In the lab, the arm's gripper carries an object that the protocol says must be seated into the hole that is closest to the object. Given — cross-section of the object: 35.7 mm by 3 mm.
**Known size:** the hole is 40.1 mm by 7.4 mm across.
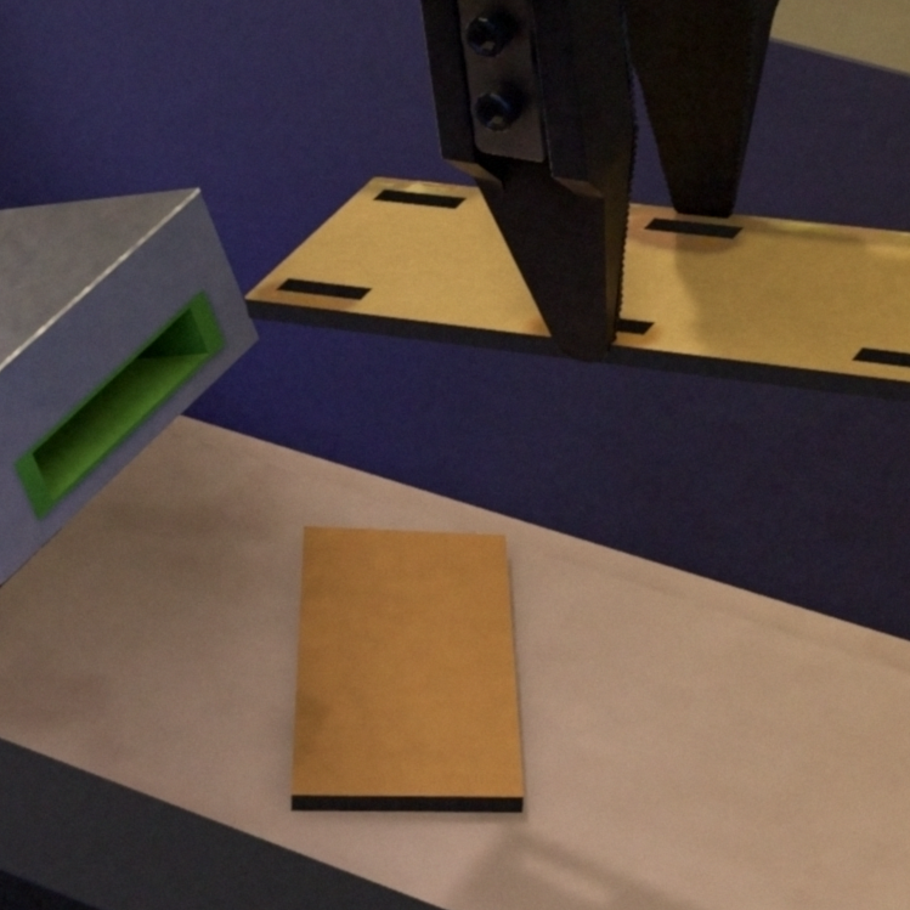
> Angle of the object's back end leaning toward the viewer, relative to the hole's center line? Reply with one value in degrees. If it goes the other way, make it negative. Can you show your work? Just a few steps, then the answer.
If it were straight, the object would be seen about 53° from end-on
It's seen about 59° from end-on
Its back end leans 59 - 53 = 6° away from the viewer, so its leading end points toward the viewer
Final answer: -6
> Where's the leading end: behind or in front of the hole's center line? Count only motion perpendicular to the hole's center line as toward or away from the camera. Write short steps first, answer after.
Leading end at [312, 246], hole at [122, 402]
Gap along the axis ≈ 24.2 mm
Pushed straight in, it lands at [174, 259]
Its miss has a component of 63.9 px away from the viewer
Scale that way ≈ 4.62 px/mm
Offset = 63.9 / 4.62 = 13.8 mm
Final answer: Behind
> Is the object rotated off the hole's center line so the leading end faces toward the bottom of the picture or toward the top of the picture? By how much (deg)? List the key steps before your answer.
Leading end at [312, 246]
50 mm back along its center line: [640, 283]
If it were straight, that would be at [621, 215]
The difference has a component of 69.8 px toward the bottom of the picture
At about 7.77 px/mm, that's 69.8 / 7.77 = 9.0 mm
Its back end leans asin(9.0 / 50) = 10° that way, so its leading end points toward the top of the picture
Final answer: Up, 10°
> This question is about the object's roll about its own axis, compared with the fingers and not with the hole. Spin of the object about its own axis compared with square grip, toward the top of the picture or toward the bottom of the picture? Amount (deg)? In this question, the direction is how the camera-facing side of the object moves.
Up, 2°
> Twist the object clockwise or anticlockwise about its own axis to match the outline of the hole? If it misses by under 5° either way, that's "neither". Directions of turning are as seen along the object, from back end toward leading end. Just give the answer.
neither
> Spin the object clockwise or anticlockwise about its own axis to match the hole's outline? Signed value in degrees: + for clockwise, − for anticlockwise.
-1
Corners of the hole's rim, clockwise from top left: [32, 453], [190, 307], [208, 353], [52, 501]
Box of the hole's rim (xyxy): [32, 307, 208, 501]
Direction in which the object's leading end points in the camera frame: [-0.85, -0.13, 0.51]
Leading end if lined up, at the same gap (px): [261, 391]
